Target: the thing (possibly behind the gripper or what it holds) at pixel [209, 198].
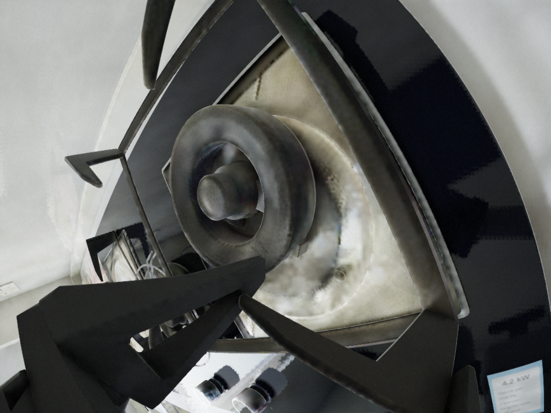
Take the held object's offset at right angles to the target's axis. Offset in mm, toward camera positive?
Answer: 8.6 mm

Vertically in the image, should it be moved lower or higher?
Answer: Higher

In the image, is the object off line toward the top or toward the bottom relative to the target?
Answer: Toward the bottom

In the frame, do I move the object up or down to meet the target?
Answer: up
